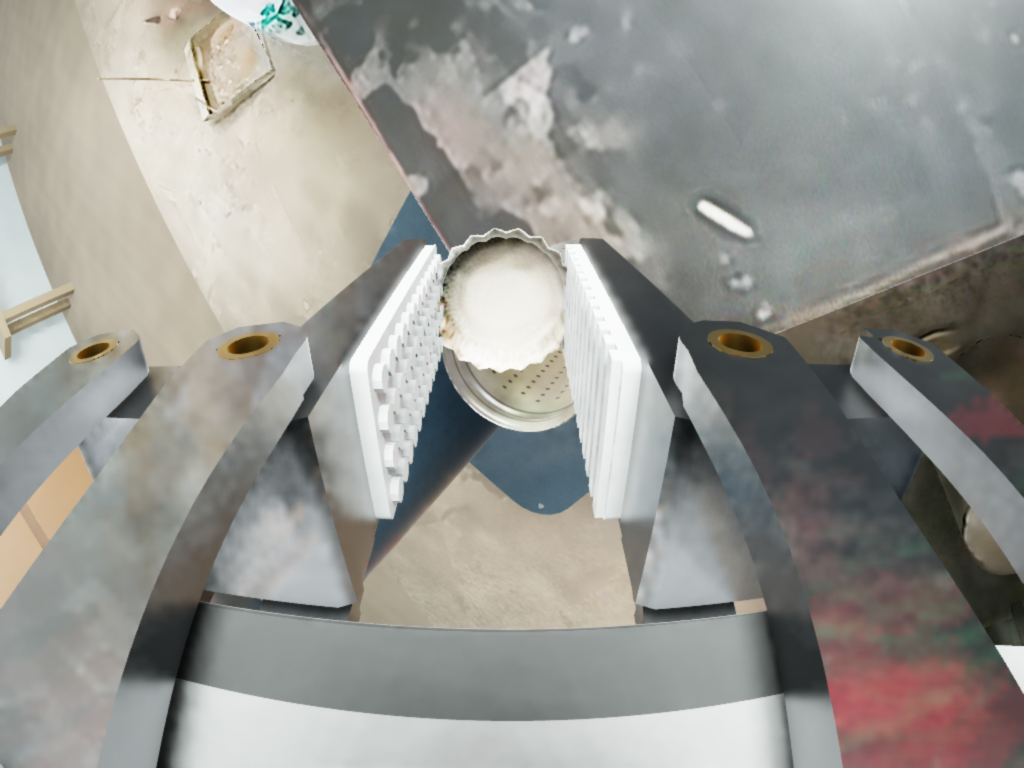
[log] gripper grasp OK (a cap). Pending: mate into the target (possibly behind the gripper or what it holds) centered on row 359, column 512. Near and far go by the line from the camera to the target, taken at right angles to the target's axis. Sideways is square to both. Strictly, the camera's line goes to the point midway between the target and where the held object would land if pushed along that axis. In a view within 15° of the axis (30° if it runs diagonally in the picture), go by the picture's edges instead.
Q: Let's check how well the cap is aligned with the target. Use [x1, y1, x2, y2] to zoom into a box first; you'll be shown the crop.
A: [270, 10, 810, 550]
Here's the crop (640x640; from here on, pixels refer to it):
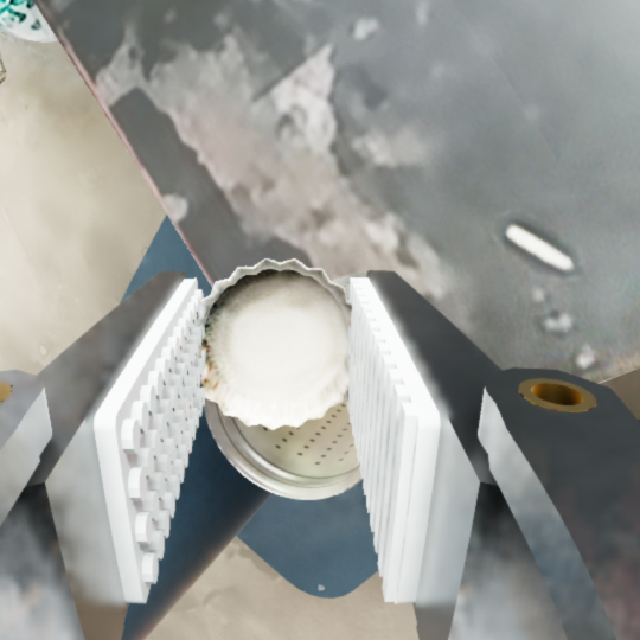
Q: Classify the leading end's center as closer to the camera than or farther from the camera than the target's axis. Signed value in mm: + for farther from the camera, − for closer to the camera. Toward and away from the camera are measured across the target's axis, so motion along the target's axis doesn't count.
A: -13.3
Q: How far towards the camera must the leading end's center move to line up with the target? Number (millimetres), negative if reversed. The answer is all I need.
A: -13.3
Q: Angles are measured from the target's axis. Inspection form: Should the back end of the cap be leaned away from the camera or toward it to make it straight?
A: The back end should be leaned 17° away from the camera.
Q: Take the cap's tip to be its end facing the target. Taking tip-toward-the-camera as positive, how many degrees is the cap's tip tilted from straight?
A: -17 degrees
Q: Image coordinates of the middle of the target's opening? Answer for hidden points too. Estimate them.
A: [287, 414]
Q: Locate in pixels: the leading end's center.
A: [276, 336]
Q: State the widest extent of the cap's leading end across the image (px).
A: 149 px
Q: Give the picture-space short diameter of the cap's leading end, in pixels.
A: 140 px
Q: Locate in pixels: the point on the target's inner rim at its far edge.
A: [229, 458]
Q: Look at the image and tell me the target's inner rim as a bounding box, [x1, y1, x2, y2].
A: [205, 321, 379, 497]
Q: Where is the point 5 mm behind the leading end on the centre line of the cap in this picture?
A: [276, 346]
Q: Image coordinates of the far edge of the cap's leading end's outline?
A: [226, 386]
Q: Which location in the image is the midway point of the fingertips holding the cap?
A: [276, 342]
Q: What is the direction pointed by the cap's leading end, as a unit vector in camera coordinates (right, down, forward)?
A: [0.00, -0.49, 0.87]
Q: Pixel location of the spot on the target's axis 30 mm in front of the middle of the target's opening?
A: [208, 489]
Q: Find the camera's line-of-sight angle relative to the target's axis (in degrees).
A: 34°
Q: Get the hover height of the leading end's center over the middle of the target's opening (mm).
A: 7.7 mm
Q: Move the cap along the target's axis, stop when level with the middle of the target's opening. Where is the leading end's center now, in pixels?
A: [294, 324]
